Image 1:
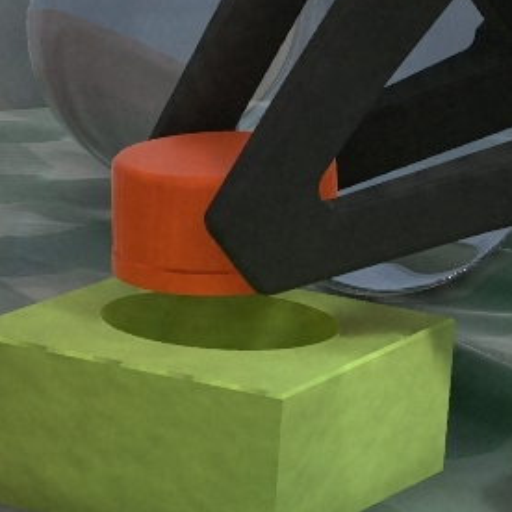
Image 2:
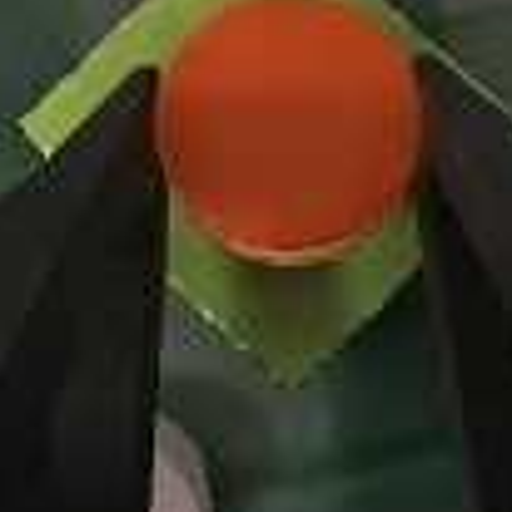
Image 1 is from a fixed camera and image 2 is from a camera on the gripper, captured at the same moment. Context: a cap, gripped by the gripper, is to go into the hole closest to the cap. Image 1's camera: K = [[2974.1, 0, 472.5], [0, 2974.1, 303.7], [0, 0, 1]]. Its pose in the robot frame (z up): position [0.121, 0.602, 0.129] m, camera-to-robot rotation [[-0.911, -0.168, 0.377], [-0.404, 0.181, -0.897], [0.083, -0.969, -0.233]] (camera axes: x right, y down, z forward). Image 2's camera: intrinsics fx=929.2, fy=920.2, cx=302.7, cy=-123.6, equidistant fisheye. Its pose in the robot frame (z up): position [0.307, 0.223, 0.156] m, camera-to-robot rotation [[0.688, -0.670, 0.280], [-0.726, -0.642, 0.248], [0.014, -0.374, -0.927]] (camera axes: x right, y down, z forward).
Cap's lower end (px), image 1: (227, 264)
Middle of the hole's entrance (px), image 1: (220, 319)
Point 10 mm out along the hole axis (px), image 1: (225, 252)
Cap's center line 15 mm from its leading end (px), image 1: (223, 163)
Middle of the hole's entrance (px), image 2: (290, 145)
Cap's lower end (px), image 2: (288, 142)
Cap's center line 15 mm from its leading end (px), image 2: (288, 118)
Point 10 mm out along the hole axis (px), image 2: (290, 138)
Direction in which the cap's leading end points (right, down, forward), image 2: [-0.01, 0.47, 0.88]
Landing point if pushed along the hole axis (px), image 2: (288, 148)
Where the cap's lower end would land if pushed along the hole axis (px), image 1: (224, 319)

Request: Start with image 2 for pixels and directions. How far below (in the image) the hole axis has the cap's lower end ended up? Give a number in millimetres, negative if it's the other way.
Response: 0.4

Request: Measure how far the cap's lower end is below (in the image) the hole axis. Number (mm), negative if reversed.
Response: 0.4

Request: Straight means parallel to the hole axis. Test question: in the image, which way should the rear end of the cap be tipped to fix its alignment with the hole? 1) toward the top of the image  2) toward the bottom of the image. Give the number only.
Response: 2

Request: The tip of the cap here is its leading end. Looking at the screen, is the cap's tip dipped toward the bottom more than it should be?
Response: Yes

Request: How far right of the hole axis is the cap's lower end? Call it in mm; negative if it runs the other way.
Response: -0.2

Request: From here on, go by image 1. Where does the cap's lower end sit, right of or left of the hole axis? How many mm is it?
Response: Right, 0.5 mm
